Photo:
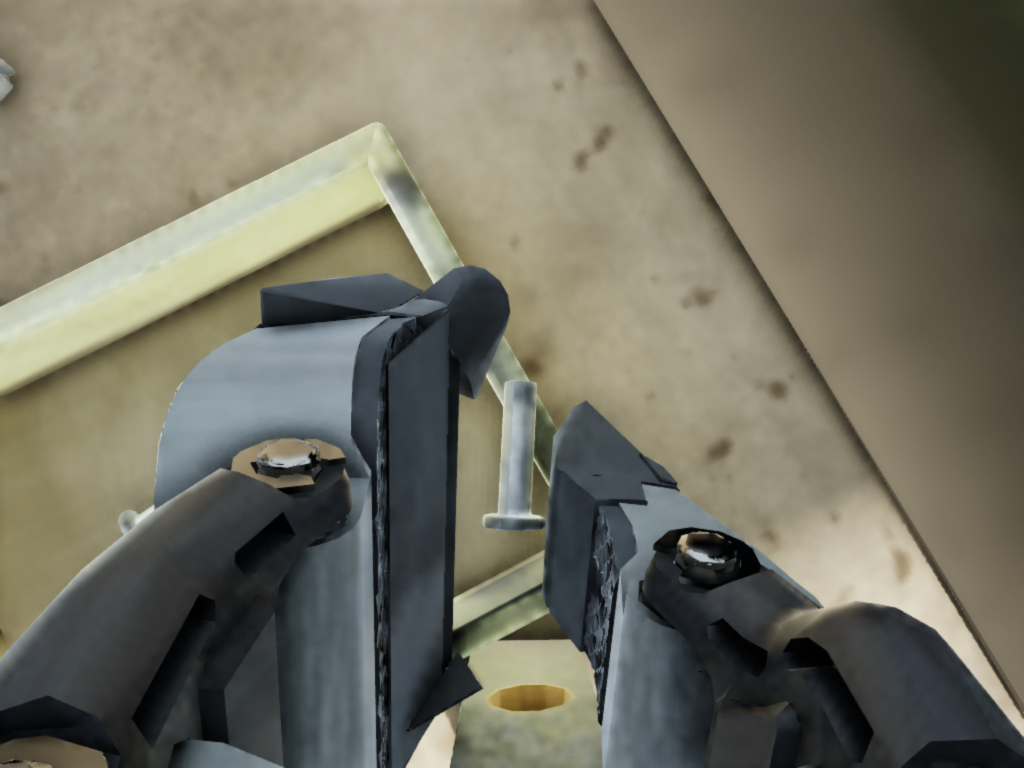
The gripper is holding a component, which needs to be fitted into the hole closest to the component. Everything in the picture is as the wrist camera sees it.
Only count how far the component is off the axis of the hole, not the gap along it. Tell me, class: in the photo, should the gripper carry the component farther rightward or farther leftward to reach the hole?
It should carry it farther rightward.
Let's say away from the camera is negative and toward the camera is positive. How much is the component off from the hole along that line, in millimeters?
+0.7 mm
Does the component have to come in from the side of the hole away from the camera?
No
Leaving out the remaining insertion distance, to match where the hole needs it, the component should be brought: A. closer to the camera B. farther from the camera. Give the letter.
B
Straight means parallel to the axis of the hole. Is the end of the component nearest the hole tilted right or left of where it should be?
left
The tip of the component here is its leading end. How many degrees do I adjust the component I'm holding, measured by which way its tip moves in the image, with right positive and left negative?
4°
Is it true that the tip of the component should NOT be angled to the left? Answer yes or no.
yes
